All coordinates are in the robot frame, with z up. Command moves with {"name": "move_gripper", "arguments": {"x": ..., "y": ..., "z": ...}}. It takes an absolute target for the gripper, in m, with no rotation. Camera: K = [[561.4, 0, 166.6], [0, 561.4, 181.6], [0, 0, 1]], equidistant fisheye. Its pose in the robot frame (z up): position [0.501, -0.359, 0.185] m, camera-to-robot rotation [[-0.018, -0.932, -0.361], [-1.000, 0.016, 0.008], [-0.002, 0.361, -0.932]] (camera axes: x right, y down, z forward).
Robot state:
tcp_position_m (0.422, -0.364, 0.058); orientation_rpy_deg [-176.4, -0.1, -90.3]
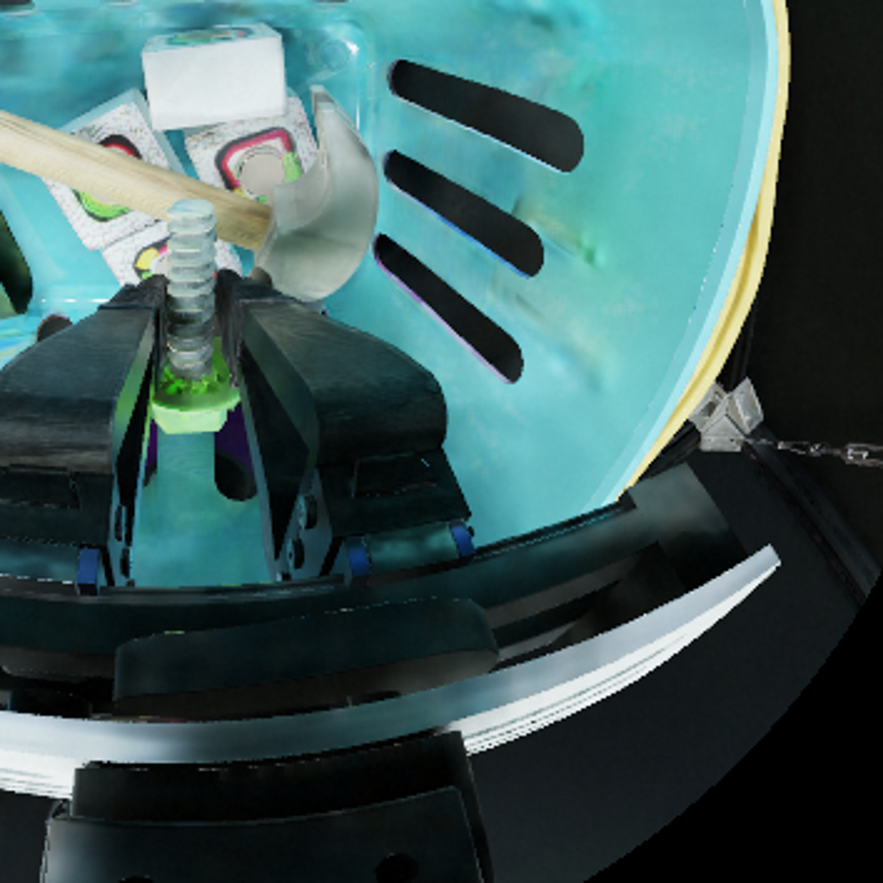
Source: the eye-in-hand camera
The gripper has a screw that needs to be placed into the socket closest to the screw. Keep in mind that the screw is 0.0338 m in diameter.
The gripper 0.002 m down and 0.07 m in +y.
{"name": "move_gripper", "arguments": {"x": 0.422, "y": -0.294, "z": 0.056}}
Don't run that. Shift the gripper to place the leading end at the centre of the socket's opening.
{"name": "move_gripper", "arguments": {"x": 0.365, "y": -0.368, "z": 0.044}}
